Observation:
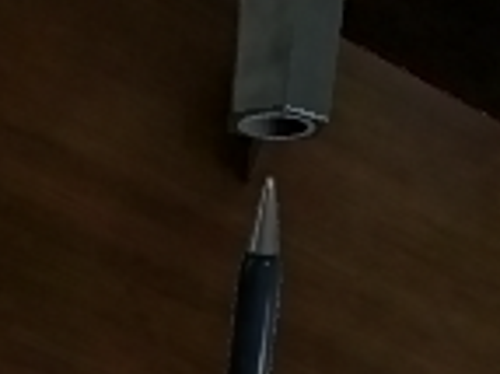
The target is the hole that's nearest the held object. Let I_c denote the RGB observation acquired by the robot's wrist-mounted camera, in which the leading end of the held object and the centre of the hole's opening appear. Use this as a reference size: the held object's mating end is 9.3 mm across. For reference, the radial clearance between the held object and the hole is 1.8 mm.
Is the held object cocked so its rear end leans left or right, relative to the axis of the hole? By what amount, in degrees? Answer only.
0°
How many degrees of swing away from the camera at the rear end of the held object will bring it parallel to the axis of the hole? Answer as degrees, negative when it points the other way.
-14
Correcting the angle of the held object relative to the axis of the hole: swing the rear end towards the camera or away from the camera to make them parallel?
towards
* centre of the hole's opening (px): (276, 127)
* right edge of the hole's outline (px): (308, 127)
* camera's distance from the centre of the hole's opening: 15.7 cm
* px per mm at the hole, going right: 4.9
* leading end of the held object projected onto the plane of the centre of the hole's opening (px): (276, 124)
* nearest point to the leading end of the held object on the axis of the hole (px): (270, 176)
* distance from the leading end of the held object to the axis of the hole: 1.7 mm
